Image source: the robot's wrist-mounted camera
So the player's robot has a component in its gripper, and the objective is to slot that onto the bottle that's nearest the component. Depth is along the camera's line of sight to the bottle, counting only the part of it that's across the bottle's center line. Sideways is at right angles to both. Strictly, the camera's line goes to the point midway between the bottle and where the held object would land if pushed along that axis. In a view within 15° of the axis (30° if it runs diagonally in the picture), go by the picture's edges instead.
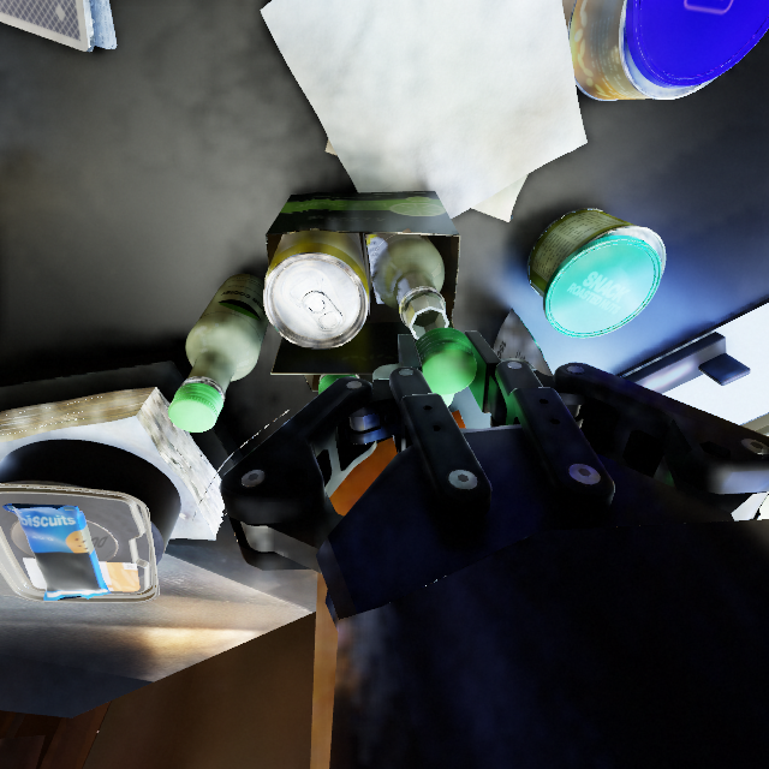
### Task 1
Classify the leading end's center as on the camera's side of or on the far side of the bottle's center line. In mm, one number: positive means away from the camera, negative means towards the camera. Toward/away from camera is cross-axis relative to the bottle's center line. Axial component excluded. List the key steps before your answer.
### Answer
Leading end at (440, 349), bottle at (429, 325)
Gap along the axis ≈ 27.4 mm
Pushed straight on, it lands at (428, 321)
Its miss has a component of 4.1 px towards the camera
Scale that way ≈ 1.71 px/mm
Offset = 4.1 / 1.71 = 2.4 mm
Answer: -2.4
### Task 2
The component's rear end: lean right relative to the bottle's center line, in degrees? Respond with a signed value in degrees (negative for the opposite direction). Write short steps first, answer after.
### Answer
Leading end at (440, 349)
10 mm back along its center line: (444, 363)
If it were straight, that would be at (445, 362)
The difference has a component of 1.8 px left
At about 2.39 px/mm, that's 1.8 / 2.39 = 0.8 mm
Its rear end leans asin(0.8 / 10) = 5° that way, so its leading end points right
Answer: -5
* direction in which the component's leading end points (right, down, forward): [-0.05, -0.66, 0.75]
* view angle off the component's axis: 38°
